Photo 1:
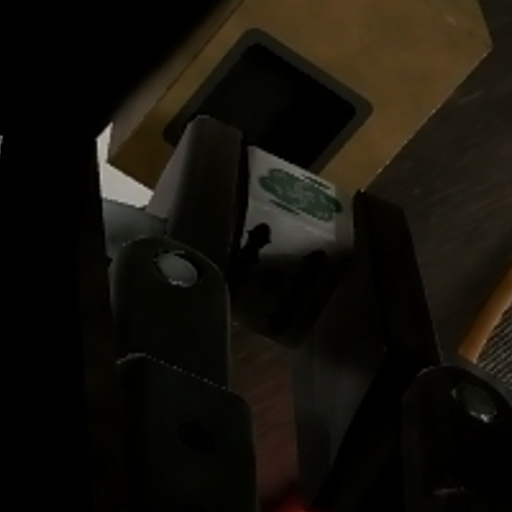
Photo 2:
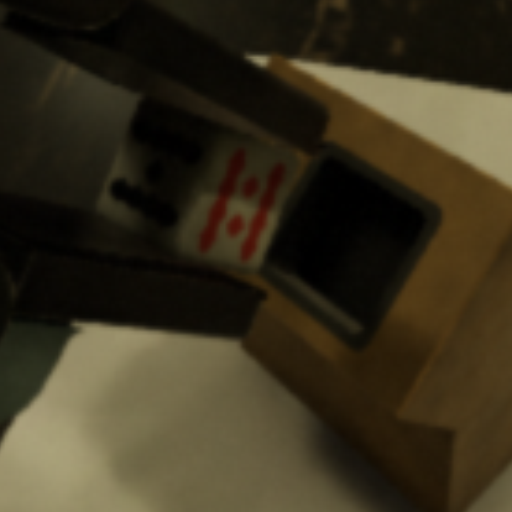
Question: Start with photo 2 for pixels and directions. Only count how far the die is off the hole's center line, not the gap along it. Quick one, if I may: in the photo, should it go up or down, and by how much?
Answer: Up, 1 mm
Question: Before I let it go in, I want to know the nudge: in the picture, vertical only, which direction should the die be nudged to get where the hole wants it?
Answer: Up
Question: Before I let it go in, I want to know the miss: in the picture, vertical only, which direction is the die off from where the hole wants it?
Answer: Down
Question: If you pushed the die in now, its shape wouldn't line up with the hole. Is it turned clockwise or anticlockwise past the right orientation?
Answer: It's turned anticlockwise past it.
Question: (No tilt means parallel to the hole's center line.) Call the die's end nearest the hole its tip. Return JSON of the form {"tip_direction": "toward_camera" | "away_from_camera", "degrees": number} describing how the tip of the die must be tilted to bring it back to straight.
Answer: {"tip_direction": "away_from_camera", "degrees": 5.3}
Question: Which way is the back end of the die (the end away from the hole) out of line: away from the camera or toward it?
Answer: Away from the camera
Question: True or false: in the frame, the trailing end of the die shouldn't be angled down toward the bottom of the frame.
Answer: True
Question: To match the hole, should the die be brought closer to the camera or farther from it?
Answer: Closer
